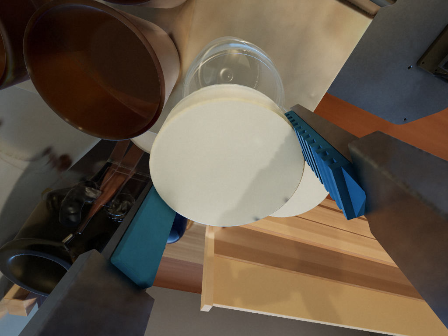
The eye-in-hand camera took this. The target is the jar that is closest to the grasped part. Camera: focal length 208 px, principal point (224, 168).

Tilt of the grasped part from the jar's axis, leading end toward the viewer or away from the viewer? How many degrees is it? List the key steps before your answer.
If it were straight, the grasped part would be seen about 29° from end-on
It's seen about 29° from end-on
Its rear end leans 29 - 29 = 0°
Final answer: 0°

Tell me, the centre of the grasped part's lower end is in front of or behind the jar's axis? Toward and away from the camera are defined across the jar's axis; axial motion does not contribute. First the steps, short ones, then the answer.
Leading end at (225, 150), jar at (234, 106)
Gap along the axis ≈ 26.1 mm
Pushed straight on, it lands at (224, 129)
Its miss has a component of 20.9 px away from the viewer
Scale that way ≈ 1.7 px/mm
Offset = 20.9 / 1.7 = 12.3 mm
Final answer: Behind

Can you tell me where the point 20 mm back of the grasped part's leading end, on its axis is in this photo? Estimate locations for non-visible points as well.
(227, 175)

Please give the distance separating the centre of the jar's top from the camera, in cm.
11.9 cm

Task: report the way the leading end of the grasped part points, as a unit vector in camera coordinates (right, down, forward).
[-0.03, -0.56, 0.83]

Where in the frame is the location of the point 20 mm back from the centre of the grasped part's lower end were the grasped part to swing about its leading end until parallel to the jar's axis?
(227, 174)

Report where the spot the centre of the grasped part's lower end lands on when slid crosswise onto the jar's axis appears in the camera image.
(237, 124)

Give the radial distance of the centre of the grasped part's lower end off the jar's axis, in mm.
14.0 mm
